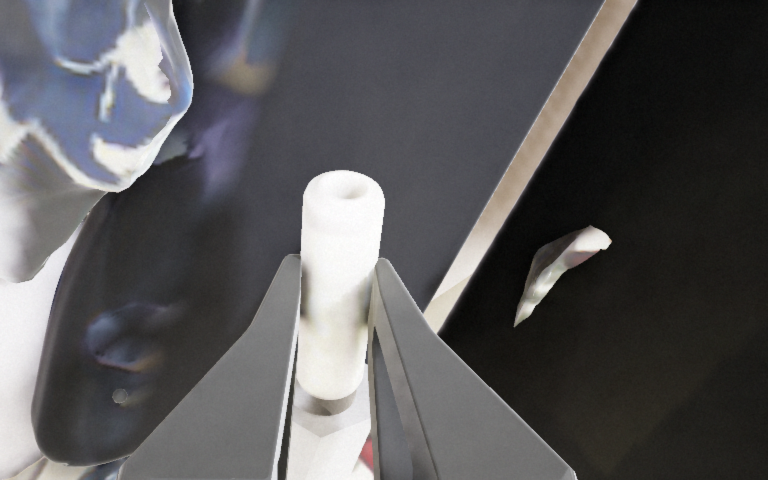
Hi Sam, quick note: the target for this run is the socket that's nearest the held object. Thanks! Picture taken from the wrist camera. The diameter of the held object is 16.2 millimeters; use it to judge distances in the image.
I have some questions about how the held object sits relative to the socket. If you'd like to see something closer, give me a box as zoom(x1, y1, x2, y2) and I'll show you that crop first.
zoom(210, 140, 550, 480)
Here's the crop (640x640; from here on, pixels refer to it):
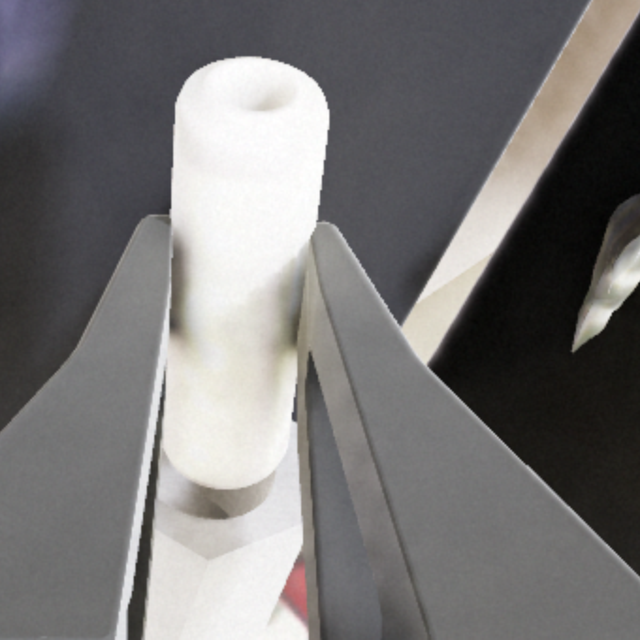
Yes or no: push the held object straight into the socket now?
No. Tilt the held object's rear end 10 deg right and 2 deg to the far side, pivoting on its leading end. Shift the held object 1.7 mm left. Then slide it straight in.
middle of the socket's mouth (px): [206, 460]
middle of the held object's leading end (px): [223, 450]
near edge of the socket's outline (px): [186, 514]
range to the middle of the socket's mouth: 20.2 cm
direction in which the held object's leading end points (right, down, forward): [-0.10, 0.76, 0.64]
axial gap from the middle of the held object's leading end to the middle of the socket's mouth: 2.5 mm
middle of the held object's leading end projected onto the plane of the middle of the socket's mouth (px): [219, 462]
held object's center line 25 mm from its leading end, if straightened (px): [272, 316]
